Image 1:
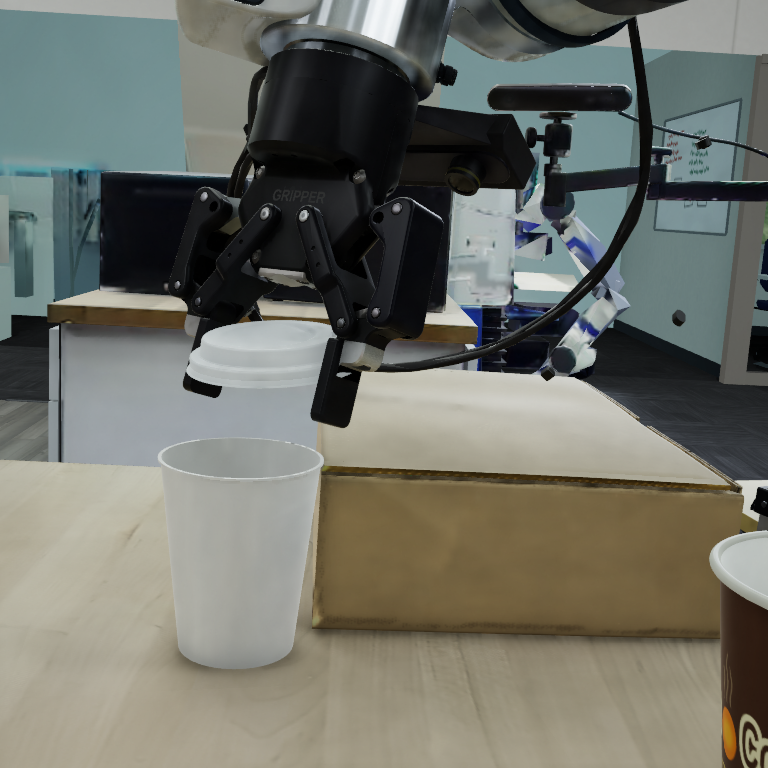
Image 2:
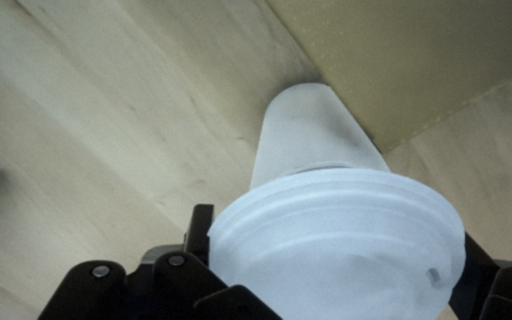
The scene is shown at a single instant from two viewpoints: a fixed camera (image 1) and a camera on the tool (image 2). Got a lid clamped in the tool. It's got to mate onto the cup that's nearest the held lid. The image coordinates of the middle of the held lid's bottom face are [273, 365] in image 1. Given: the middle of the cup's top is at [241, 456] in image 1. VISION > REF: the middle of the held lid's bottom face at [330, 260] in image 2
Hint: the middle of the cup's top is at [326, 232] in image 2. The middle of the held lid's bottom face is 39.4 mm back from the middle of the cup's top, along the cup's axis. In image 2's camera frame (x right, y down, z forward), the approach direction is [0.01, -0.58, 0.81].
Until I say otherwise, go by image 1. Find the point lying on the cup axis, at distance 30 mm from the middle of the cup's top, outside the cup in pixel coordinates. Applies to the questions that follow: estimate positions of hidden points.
[243, 393]
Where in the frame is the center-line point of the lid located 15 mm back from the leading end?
[272, 335]
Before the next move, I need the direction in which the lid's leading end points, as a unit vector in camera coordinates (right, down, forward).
[0.01, 0.96, 0.26]
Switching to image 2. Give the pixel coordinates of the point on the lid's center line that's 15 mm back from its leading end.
[336, 302]
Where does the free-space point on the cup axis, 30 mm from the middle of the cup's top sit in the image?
[335, 289]
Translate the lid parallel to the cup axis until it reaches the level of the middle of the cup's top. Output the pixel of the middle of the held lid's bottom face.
[318, 184]
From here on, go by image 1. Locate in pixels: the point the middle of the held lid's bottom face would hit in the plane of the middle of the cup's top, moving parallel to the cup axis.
[271, 444]
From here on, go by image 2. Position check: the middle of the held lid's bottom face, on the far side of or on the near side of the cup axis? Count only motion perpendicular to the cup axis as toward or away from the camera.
Near side
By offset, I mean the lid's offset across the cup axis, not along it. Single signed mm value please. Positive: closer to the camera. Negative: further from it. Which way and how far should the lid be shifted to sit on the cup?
-28
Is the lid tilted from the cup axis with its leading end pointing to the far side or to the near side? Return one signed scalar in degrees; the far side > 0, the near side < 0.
-6
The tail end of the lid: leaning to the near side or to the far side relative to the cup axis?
Far side
